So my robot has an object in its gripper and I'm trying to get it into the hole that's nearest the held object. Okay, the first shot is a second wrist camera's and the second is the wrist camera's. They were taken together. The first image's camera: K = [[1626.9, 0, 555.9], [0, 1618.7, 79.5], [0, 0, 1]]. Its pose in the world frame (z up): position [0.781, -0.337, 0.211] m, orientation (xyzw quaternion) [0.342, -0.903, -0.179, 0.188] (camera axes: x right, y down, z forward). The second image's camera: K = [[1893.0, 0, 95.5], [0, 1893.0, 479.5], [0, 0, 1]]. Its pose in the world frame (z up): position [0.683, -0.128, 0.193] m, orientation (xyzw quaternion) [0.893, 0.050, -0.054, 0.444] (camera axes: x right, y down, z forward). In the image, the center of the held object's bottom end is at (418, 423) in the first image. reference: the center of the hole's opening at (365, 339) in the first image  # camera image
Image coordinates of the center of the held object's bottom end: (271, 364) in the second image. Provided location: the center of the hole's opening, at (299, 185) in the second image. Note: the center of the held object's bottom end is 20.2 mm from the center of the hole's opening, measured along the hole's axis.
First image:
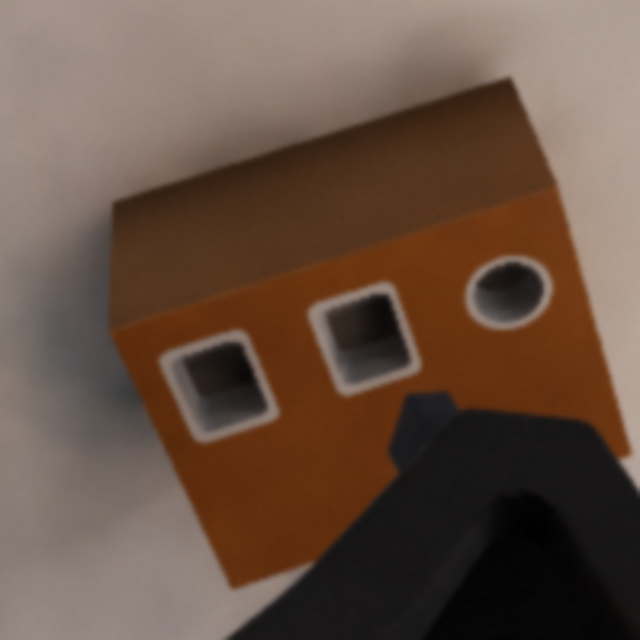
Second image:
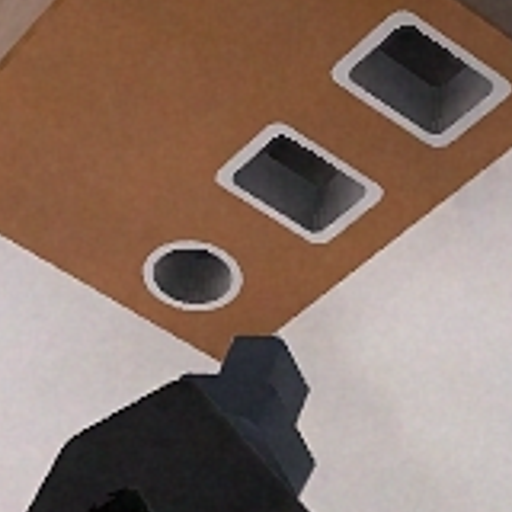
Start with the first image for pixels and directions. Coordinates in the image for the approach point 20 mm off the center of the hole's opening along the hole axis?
(387, 447)
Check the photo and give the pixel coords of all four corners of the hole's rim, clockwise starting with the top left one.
(316, 313), (386, 290), (413, 365), (345, 387)
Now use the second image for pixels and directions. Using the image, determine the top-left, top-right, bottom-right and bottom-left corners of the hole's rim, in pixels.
(226, 179), (280, 131), (371, 190), (316, 236)
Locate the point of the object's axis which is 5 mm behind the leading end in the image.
(254, 405)
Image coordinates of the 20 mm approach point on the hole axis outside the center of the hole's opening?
(282, 332)
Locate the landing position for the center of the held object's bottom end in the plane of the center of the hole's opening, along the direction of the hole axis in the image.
(288, 216)
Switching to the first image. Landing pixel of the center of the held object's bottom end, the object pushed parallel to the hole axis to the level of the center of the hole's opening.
(394, 316)
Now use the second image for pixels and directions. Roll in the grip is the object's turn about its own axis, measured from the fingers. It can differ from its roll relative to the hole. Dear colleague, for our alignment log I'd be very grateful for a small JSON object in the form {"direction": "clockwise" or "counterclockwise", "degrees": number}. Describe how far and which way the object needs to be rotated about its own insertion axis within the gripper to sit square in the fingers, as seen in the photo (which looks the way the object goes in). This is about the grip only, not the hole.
{"direction": "counterclockwise", "degrees": 12}
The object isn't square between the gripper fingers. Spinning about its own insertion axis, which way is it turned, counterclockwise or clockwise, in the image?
clockwise
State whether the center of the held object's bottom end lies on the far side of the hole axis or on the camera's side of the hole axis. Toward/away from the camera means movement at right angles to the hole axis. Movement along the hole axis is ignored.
Far side
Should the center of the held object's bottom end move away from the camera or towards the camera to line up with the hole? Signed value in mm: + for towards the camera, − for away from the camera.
4
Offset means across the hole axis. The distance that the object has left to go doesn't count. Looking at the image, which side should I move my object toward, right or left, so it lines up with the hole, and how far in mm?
Right, 1 mm
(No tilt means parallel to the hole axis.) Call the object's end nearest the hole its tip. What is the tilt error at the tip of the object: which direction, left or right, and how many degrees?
Right, 13°
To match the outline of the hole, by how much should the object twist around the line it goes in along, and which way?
Anticlockwise, 31°.
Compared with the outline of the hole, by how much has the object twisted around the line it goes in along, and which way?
Clockwise, 31°.
